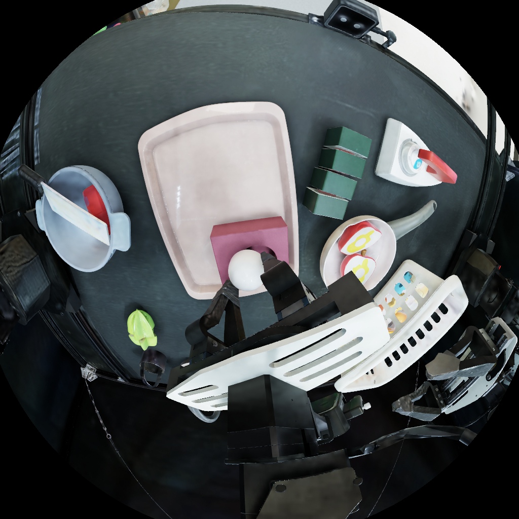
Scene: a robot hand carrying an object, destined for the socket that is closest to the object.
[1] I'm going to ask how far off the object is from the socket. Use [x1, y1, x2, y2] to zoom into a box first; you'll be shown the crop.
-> [190, 210, 290, 310]
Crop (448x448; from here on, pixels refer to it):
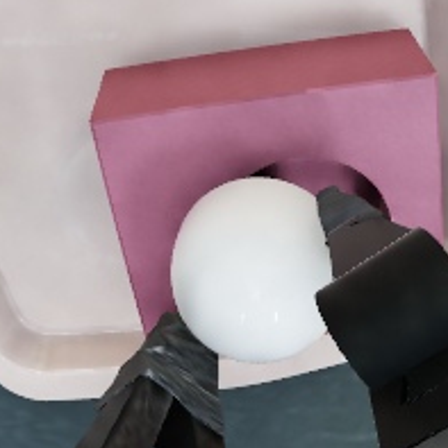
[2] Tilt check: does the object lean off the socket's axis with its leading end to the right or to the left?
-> Right
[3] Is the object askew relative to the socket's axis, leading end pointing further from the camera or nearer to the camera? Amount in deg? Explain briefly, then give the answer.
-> If it were straight, the object would be seen about 34° from end-on
It's seen about 26° from end-on
Its tail end leans 34 - 26 = 8° nearer to the camera, so its leading end points further from the camera
Answer: Further, 8°
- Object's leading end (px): [262, 255]
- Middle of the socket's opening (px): [305, 235]
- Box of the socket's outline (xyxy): [216, 157, 391, 305]
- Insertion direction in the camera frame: [-0.10, -0.52, 0.85]
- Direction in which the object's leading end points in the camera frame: [0.02, -0.40, 0.92]
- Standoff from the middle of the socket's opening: 6.6 mm
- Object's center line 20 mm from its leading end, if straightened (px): [267, 308]
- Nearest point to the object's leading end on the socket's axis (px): [307, 251]
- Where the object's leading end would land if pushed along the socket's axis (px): [260, 239]
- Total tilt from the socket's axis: 10°
